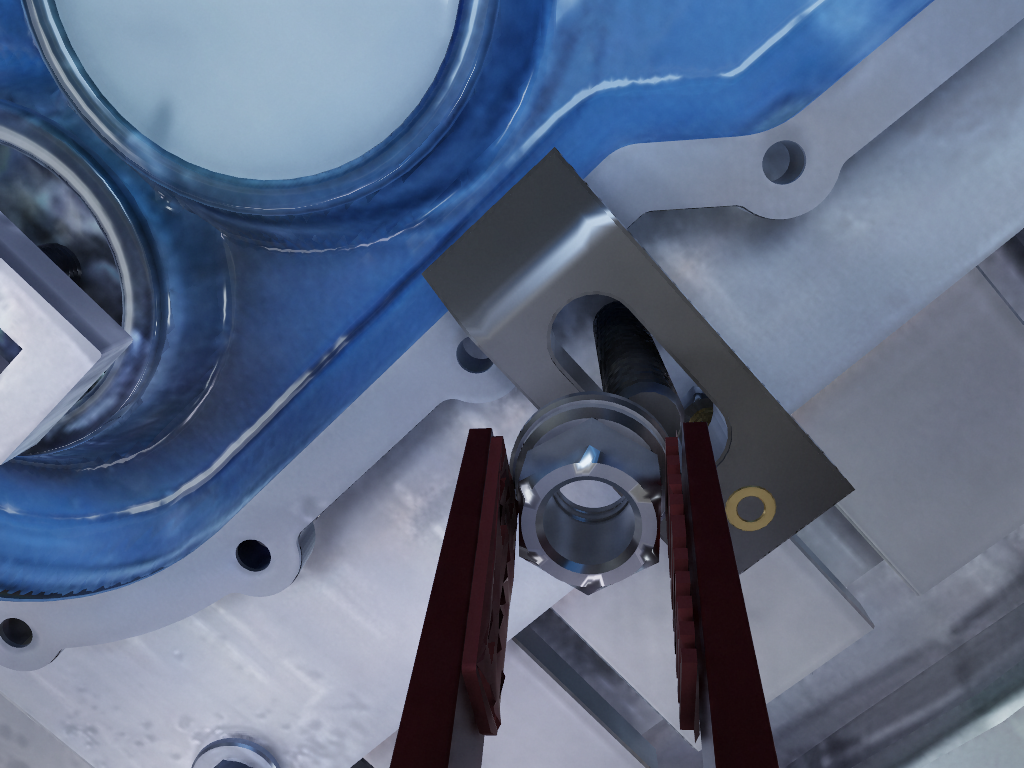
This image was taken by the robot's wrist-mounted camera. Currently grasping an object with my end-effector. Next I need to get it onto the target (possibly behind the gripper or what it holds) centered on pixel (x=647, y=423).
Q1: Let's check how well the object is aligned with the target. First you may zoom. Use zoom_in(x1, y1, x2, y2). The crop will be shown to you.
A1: zoom_in(430, 300, 750, 620)
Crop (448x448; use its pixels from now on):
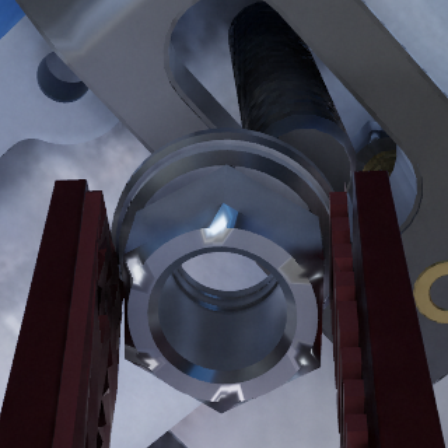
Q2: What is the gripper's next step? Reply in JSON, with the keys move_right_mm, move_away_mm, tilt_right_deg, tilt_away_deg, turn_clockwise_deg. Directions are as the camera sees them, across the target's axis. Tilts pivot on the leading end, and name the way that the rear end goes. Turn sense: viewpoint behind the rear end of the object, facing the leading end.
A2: {"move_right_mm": 12.0, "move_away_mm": -6.7, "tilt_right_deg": 3, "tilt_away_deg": 2, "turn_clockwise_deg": 0}
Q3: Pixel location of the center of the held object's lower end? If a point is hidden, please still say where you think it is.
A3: (227, 239)
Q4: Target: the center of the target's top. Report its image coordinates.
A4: (304, 172)
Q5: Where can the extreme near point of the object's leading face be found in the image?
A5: (206, 129)
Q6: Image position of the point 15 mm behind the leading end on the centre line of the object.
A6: (224, 282)
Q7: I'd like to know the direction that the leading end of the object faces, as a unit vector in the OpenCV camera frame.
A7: [0.12, -0.26, 0.96]
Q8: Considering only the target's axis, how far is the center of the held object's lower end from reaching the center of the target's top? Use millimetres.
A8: 2.8 mm
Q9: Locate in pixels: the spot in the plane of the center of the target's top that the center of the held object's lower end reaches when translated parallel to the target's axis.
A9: (227, 232)
